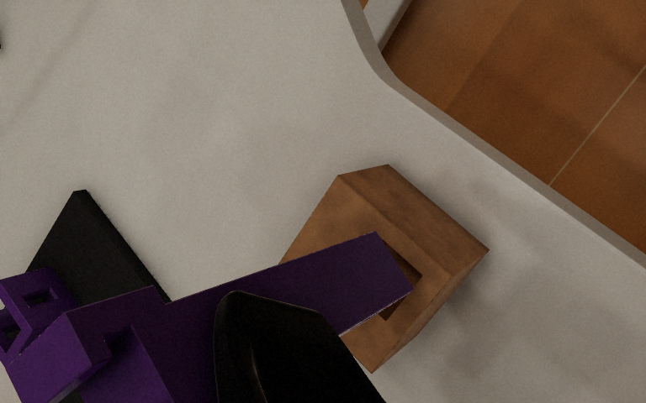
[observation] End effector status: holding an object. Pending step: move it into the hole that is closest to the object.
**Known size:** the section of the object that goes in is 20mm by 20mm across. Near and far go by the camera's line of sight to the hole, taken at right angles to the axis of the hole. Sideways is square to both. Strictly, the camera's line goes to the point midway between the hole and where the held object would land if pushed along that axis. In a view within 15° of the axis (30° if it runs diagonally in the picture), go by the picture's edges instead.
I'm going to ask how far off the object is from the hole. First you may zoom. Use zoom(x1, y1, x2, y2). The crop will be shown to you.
zoom(270, 130, 530, 390)
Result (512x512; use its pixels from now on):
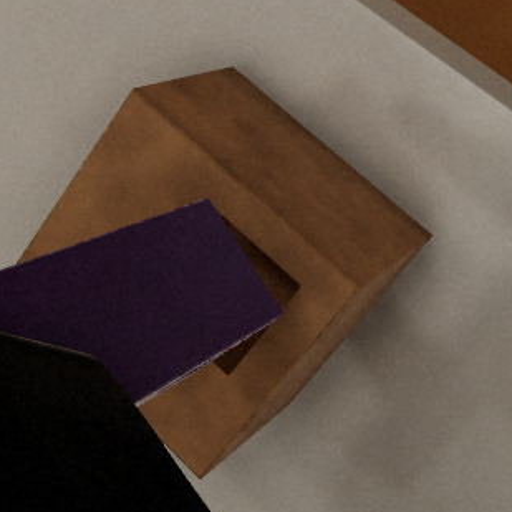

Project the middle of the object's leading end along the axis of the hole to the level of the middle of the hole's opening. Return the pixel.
(247, 261)

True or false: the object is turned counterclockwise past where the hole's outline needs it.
False

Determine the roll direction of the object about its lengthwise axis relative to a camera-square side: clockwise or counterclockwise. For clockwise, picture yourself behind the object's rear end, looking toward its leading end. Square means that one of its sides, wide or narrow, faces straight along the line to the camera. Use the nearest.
counterclockwise

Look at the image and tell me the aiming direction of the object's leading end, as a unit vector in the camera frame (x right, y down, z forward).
[0.51, -0.11, 0.85]

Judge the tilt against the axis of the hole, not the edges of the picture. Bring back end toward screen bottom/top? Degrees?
Toward screen bottom, 2°

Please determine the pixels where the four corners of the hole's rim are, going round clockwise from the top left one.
(203, 198), (301, 285), (228, 376), (136, 289)

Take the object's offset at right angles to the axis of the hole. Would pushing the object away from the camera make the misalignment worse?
No

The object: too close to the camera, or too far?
Too close

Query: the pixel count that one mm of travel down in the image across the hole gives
6.2

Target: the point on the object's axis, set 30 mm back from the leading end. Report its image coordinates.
(98, 336)

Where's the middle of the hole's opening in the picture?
(216, 288)

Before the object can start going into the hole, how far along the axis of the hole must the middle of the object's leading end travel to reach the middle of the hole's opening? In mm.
16.8 mm
